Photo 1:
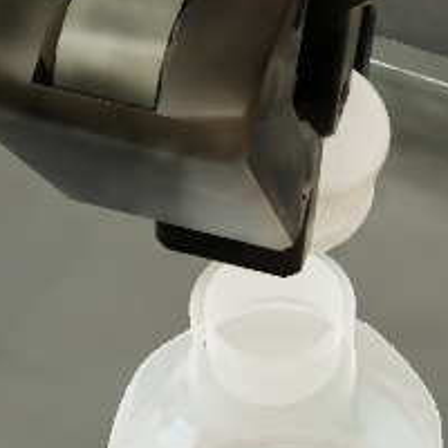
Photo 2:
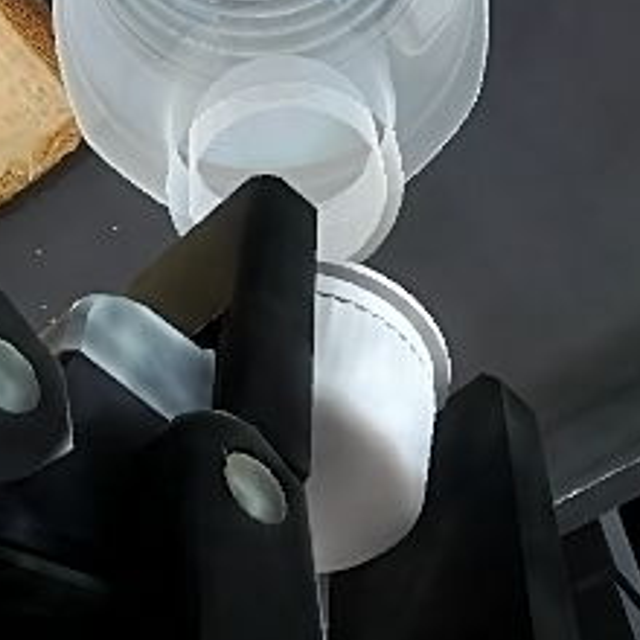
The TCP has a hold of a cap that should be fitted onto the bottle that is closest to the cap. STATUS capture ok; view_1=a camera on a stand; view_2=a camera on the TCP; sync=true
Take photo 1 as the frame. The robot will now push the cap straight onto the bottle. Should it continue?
No. Tilt the cap's tail end 12° left and 8° farther from the camera, pivoting on its leading end. Shift the cap 1.8 mm left and 1.3 mm closer to the camera. Then slide it straight on.
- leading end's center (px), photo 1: [283, 178]
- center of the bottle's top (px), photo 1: [274, 299]
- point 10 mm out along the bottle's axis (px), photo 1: [273, 260]
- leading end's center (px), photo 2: [306, 359]
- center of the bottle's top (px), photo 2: [287, 196]
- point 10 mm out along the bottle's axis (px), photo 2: [292, 242]
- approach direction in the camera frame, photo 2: [0.00, -0.54, 0.84]
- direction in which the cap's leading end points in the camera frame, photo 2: [0.21, -0.63, 0.74]
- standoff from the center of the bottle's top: 28.2 mm
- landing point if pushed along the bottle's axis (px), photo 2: [290, 212]
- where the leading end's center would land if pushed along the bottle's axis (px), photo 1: [284, 292]
